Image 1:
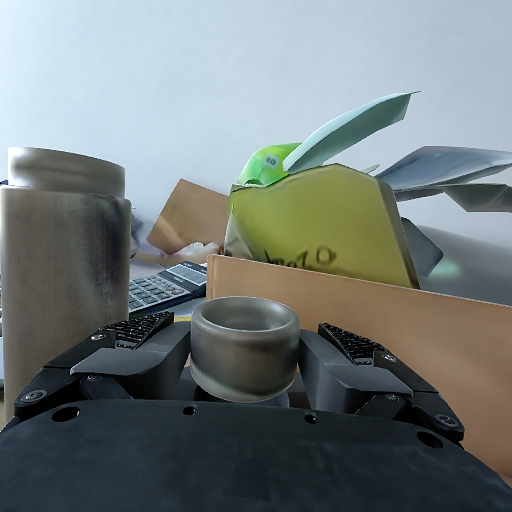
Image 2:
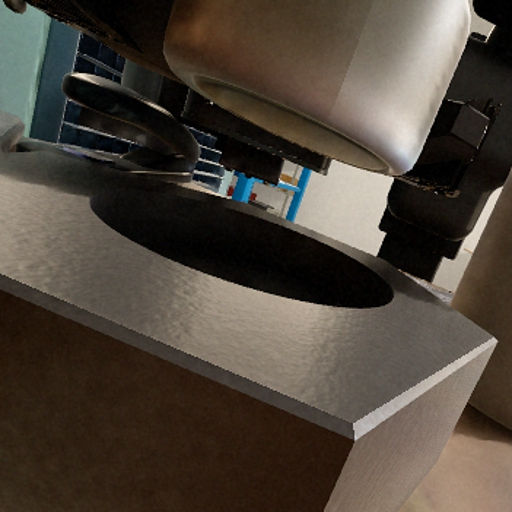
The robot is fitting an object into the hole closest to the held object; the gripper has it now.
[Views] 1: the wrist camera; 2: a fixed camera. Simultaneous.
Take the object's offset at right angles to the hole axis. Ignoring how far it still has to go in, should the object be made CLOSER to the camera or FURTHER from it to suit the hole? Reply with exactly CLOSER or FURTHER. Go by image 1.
FURTHER
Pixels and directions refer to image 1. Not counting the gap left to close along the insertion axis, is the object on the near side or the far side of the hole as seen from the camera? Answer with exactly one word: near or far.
near
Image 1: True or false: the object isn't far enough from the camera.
True
